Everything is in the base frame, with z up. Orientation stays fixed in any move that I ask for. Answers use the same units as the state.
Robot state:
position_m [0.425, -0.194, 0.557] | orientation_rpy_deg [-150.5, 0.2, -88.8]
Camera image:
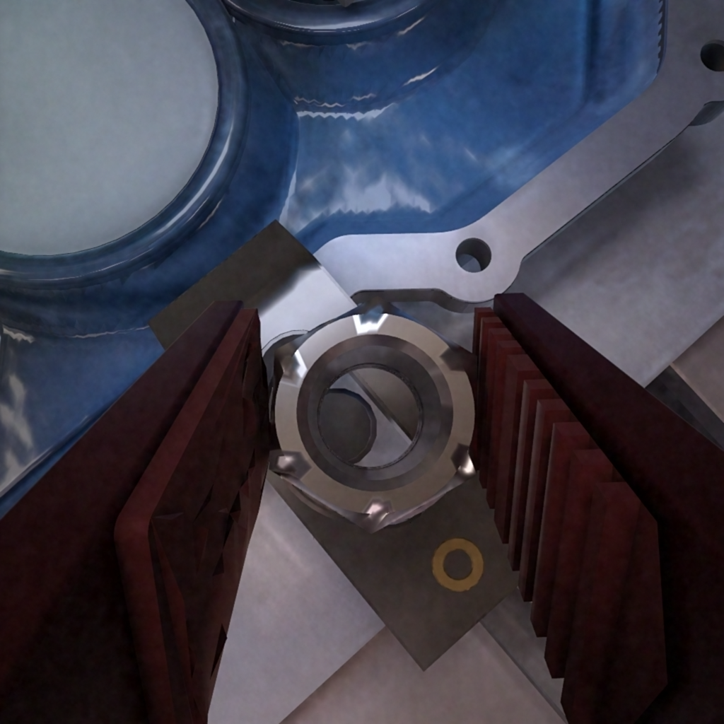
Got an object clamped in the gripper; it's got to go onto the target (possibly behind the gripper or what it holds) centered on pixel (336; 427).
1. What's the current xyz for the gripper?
[0.425, -0.194, 0.557]
